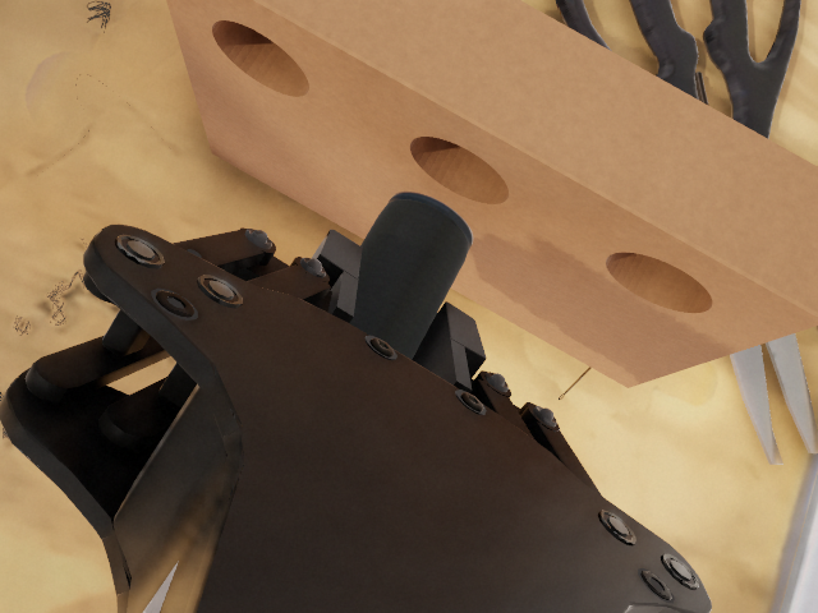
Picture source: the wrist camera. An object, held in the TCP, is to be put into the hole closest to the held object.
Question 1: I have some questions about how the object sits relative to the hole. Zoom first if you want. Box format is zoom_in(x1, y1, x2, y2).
zoom_in(290, 50, 610, 370)
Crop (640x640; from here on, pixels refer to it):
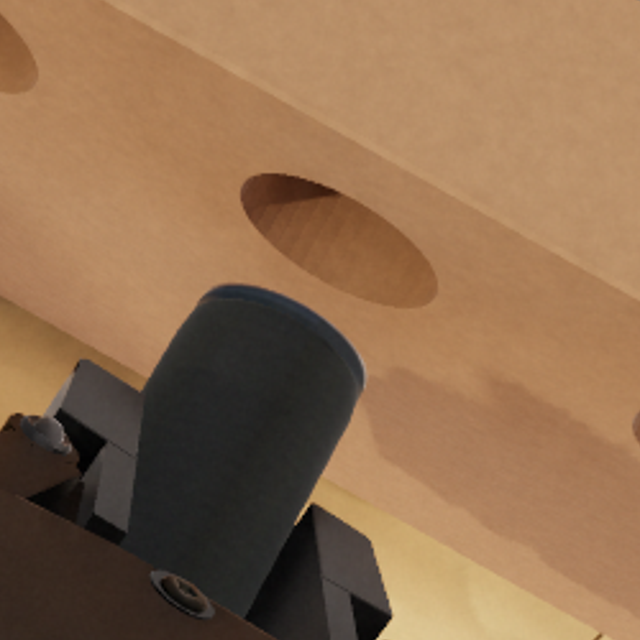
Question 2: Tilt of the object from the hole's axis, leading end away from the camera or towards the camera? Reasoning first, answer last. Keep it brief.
If it were straight, the object would be seen about 71° from end-on
It's seen about 64° from end-on
Its back end leans 71 - 64 = 7° towards the camera, so its leading end points away from the camera
Final answer: away
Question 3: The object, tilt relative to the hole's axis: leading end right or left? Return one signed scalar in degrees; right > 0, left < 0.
0
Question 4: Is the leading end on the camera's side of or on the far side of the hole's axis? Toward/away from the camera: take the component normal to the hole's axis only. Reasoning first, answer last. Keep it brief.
Leading end at (282, 342), hole at (337, 243)
Gap along the axis ≈ 11.7 mm
Pushed straight in, it lands at (335, 251)
Its miss has a component of 8.5 px away from the camera
Scale that way ≈ 3.64 px/mm
Offset = 8.5 / 3.64 = 2.3 mm
Final answer: far side
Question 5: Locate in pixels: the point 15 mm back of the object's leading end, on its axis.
(217, 458)
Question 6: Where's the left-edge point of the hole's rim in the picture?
(240, 186)
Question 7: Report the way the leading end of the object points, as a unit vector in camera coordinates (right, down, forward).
[0.45, -0.82, 0.36]
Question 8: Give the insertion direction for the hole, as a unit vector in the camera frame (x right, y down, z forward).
[0.48, -0.85, 0.23]
